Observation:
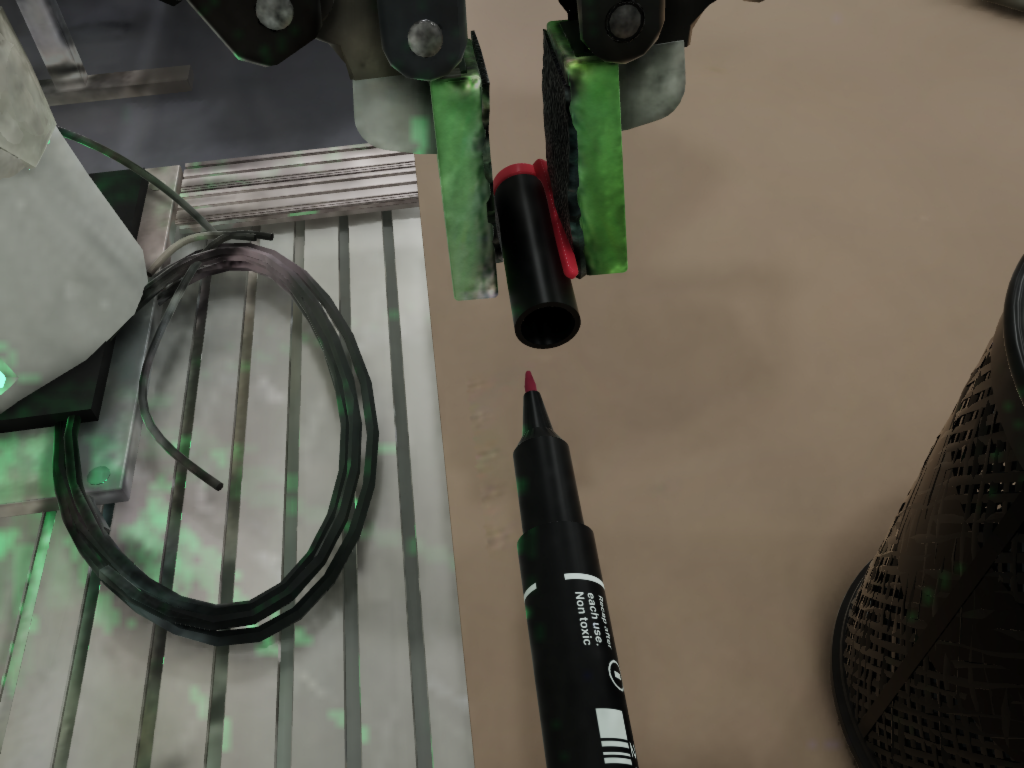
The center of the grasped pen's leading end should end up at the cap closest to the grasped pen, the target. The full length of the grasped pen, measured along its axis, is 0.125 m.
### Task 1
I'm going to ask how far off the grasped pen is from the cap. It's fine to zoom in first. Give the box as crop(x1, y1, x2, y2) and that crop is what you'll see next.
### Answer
crop(410, 270, 700, 560)
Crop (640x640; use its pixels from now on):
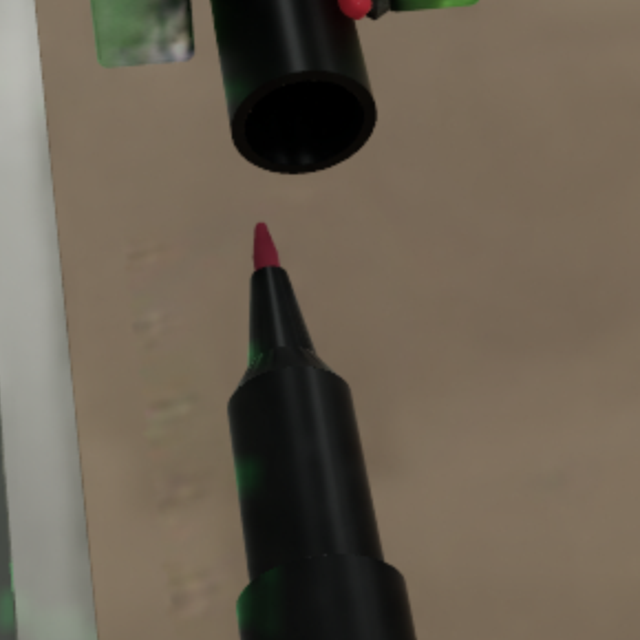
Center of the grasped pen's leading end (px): [260, 223]
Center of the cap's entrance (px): [304, 124]
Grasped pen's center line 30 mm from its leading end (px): [319, 584]
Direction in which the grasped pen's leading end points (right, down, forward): [-0.11, -0.77, 0.63]
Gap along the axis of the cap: 5.8 mm
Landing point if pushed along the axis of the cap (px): [249, 165]
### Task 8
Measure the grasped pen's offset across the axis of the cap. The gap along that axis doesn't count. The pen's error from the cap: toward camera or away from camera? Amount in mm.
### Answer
Away from camera, 3.3 mm.
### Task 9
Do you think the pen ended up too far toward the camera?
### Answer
No
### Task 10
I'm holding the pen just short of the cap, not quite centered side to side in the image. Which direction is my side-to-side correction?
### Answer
Rightward.
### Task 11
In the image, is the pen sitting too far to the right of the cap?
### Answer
No
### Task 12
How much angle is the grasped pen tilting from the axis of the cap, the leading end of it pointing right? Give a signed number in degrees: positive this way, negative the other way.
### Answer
1
